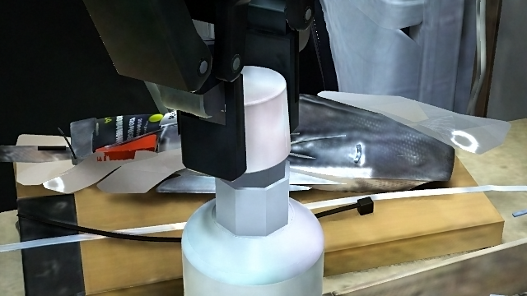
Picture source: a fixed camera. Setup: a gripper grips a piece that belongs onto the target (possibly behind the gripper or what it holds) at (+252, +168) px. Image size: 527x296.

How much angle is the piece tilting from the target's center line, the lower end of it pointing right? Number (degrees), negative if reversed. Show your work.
Lower end at [244, 151]
10 mm back along its center line: [241, 125]
If it were straight, that would be at [244, 127]
The difference has a component of 2.3 px left
At about 2.94 px/mm, that's 2.3 / 2.94 = 0.8 mm
Its back end leans asin(0.8 / 10) = 5° that way, so its lower end points right
Answer: 5

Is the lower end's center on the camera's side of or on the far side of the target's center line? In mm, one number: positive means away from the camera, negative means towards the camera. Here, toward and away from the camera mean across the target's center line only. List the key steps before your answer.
Lower end at [244, 151], target at [252, 168]
Gap along the axis ≈ 4.4 mm
Pushed straight on, it lands at [244, 162]
Its miss has a component of 6.7 px away from the camera
Scale that way ≈ 1.63 px/mm
Offset = 6.7 / 1.63 = 4.1 mm
Answer: 4.1

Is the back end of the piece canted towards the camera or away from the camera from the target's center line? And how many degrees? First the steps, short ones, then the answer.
If it were straight, the piece would be seen about 56° from end-on
It's seen about 63° from end-on
Its back end leans 63 - 56 = 7° away from the camera, so its lower end points towards the camera
Answer: 7° away
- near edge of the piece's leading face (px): [243, 174]
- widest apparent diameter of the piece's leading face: 93 px
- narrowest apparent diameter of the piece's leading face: 43 px
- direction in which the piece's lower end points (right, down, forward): [0.08, 0.89, 0.46]
